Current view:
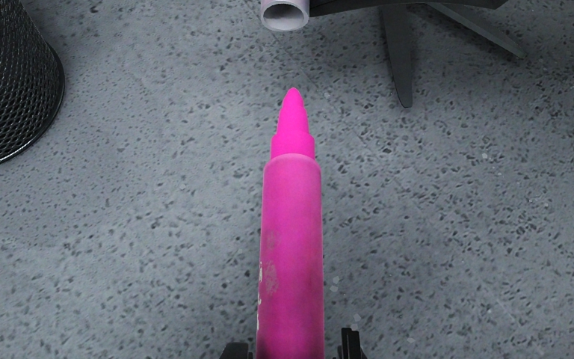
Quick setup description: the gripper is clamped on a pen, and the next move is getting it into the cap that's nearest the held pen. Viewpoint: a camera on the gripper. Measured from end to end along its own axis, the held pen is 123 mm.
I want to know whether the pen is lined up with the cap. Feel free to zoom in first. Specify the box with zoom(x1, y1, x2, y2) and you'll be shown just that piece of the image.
zoom(170, 0, 430, 260)
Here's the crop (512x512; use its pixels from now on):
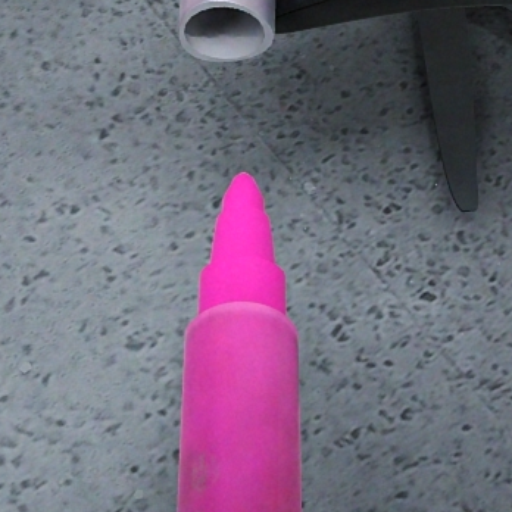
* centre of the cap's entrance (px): [224, 33]
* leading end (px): [243, 175]
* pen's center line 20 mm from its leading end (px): [242, 297]
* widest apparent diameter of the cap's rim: 80 px
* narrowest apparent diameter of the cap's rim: 52 px
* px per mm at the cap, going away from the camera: 4.1
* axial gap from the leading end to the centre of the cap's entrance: 28.3 mm
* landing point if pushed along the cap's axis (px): [249, 12]
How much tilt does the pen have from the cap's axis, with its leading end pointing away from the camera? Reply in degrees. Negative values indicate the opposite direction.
5
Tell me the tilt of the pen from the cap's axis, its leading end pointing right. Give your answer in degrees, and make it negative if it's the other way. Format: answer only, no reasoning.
-1
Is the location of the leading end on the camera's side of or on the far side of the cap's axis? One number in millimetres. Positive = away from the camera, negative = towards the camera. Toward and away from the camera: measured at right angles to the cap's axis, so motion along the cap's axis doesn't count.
-5.1
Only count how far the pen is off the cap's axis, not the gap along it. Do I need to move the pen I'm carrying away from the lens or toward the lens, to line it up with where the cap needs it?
I need to move it away from the lens.
